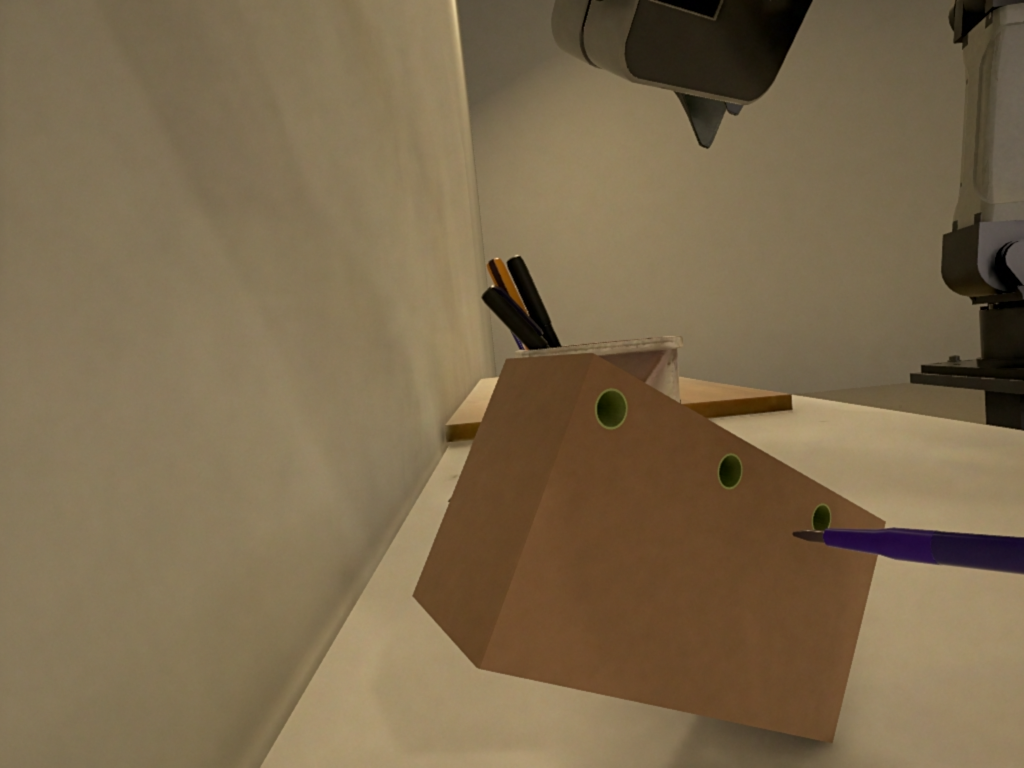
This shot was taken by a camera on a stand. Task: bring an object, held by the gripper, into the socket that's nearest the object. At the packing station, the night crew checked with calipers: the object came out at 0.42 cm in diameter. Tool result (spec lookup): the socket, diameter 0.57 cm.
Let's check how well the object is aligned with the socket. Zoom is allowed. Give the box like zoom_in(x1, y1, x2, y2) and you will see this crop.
zoom_in(660, 360, 1020, 720)
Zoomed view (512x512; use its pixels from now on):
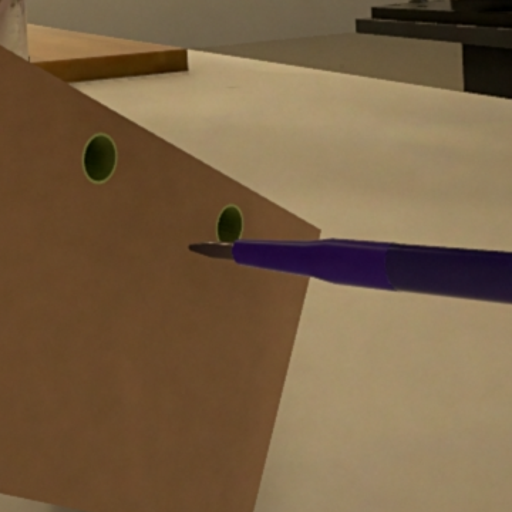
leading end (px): (190,247)
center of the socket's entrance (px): (99,158)
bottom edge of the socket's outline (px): (95,181)
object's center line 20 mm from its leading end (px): (404,267)
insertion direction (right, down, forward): [-0.47, -0.01, 0.88]
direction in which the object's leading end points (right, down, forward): [-0.48, 0.15, 0.87]
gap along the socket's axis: 13.2 mm
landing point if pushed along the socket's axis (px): (91,220)
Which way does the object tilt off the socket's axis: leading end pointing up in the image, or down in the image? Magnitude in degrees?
down, 9°
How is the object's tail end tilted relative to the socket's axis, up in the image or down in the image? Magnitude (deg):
up, 9°
